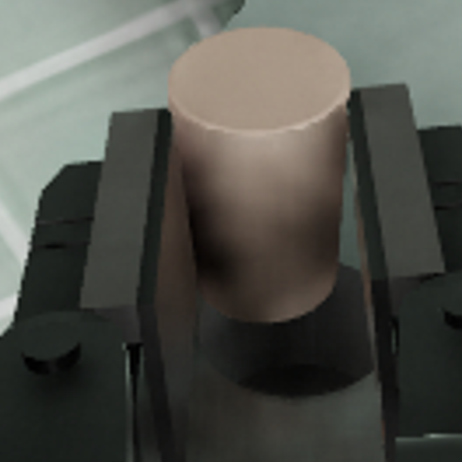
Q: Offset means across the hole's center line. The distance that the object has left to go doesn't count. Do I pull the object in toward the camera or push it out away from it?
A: Pull it in toward the camera, 7 mm.

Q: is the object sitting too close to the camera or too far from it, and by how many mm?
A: too far from the camera, 7 mm

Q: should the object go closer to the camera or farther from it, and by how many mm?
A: closer to the camera, 7 mm

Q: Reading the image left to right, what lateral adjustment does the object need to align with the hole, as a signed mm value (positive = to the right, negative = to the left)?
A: +3 mm
